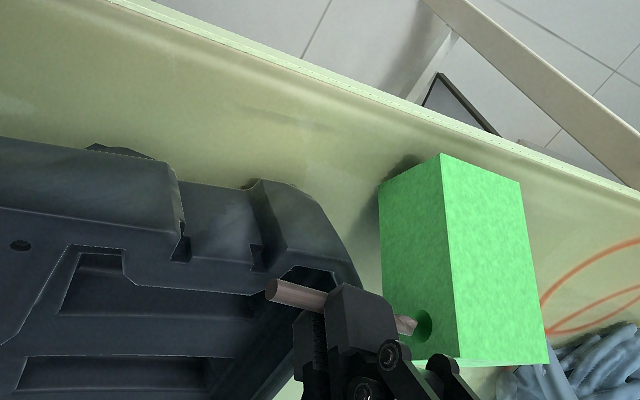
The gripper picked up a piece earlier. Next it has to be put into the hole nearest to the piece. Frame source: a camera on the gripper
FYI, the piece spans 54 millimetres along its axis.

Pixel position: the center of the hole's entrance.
[420, 326]

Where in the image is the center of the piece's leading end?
[414, 327]

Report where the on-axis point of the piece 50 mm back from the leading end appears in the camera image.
[283, 291]

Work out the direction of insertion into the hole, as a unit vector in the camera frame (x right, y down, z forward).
[0.83, 0.22, 0.51]

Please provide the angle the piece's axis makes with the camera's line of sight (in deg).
42°

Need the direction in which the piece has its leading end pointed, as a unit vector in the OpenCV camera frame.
[0.77, 0.33, 0.55]

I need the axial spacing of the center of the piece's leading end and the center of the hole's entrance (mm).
5.1 mm

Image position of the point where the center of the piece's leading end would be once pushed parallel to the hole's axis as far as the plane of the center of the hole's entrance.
[426, 328]

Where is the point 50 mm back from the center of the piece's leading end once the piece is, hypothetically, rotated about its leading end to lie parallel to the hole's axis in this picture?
[272, 312]

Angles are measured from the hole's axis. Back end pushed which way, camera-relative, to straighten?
Away from the camera.

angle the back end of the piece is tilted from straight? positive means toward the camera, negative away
+4°

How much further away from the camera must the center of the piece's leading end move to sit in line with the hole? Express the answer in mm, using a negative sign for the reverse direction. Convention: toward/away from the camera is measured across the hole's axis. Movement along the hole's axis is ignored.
2.8

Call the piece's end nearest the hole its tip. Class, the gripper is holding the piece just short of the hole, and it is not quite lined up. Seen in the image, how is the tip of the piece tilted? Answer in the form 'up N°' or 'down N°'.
down 6°
